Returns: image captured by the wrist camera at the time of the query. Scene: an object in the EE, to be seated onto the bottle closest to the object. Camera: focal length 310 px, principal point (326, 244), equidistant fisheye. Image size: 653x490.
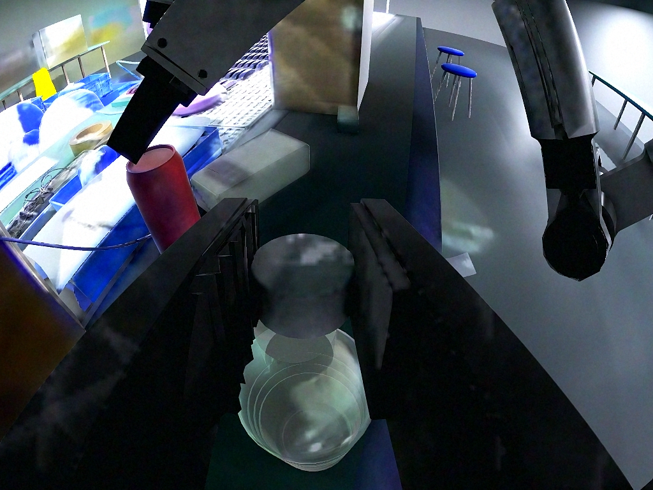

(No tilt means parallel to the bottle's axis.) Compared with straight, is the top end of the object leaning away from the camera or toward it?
Away

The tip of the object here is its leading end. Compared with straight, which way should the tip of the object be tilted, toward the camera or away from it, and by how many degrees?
Away from the camera, 12.9°

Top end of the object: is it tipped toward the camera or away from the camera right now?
away

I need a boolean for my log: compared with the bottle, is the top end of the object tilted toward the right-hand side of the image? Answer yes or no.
yes

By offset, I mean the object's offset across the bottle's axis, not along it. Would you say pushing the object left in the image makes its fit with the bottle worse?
No

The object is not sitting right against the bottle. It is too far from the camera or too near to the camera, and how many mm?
Too far from the camera, by 3 mm.
